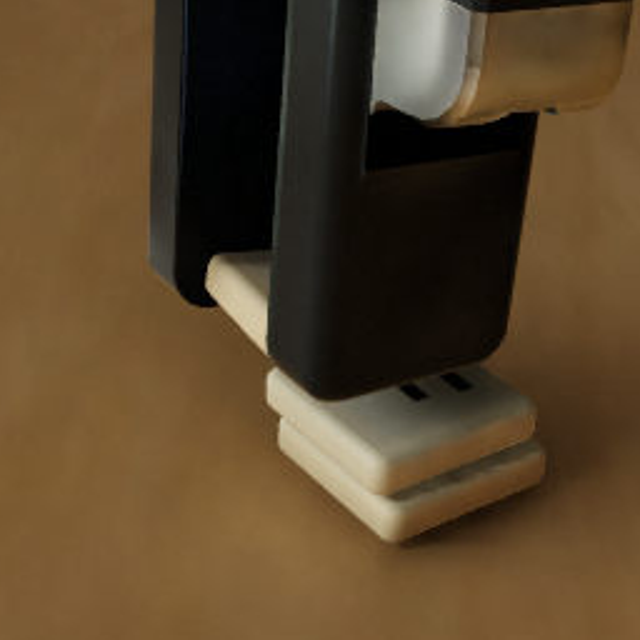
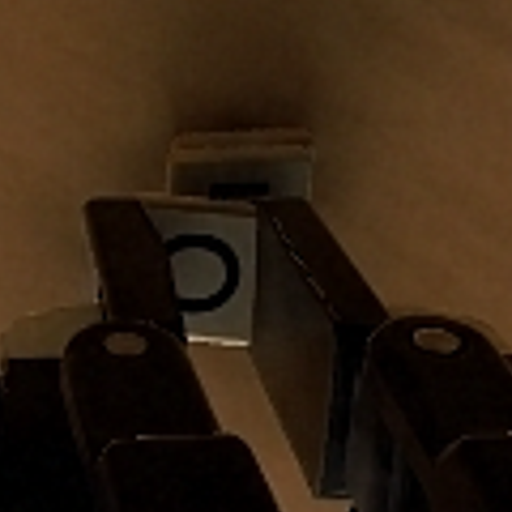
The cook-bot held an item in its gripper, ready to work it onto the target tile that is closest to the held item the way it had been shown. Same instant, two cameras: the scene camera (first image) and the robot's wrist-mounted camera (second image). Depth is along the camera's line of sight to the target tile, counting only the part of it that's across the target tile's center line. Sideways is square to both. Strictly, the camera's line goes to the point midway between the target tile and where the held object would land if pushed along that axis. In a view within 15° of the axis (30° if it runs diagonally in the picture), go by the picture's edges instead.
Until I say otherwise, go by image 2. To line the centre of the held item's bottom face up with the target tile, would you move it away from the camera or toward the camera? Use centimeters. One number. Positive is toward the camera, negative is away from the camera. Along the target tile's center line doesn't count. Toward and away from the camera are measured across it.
0.02

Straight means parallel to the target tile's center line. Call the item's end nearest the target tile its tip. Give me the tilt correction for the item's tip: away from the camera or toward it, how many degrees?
Toward the camera, 9°

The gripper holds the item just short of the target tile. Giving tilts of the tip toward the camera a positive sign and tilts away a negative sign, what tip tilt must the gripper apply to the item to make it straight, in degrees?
+9°

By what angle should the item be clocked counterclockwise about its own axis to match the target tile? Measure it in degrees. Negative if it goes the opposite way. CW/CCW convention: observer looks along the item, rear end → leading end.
9

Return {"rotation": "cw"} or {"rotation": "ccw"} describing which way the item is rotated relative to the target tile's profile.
{"rotation": "cw"}
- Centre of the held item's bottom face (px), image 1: (325, 320)
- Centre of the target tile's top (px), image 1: (403, 385)
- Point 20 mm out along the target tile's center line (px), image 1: (417, 192)
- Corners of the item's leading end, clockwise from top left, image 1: (191, 280), (369, 276), (461, 359), (274, 371)
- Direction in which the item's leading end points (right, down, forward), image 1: [-0.24, 0.90, 0.36]
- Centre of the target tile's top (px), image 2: (239, 221)
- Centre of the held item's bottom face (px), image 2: (188, 263)
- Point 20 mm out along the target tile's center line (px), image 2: (280, 296)
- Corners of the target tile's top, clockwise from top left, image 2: (171, 159), (315, 153), (304, 279), (165, 285)
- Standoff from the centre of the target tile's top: 0.43 cm
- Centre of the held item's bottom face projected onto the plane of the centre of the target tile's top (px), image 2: (181, 248)
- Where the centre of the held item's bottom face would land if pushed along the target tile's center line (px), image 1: (323, 359)
